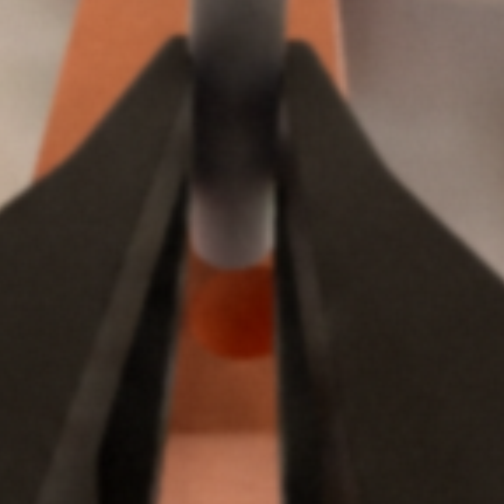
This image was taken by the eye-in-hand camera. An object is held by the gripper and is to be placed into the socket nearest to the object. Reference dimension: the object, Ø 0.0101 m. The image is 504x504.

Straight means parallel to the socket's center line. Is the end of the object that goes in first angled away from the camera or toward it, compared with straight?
away
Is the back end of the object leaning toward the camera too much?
Yes
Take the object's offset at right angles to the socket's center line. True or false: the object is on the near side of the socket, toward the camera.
False
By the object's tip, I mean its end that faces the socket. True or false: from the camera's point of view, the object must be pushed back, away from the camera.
False
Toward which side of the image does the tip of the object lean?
Left
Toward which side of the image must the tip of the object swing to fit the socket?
Right
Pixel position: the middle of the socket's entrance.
(248, 311)
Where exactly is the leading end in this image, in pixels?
(232, 245)
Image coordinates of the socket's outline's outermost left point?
(189, 323)
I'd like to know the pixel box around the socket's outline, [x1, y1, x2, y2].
[189, 265, 307, 360]
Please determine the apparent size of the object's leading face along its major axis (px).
81 px
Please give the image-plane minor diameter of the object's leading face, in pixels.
62 px
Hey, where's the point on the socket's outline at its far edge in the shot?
(237, 267)
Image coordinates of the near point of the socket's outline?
(259, 358)
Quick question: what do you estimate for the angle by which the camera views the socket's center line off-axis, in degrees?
36.4°
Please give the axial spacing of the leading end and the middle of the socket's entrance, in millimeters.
9 mm
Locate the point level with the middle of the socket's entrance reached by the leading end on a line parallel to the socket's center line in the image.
(242, 287)
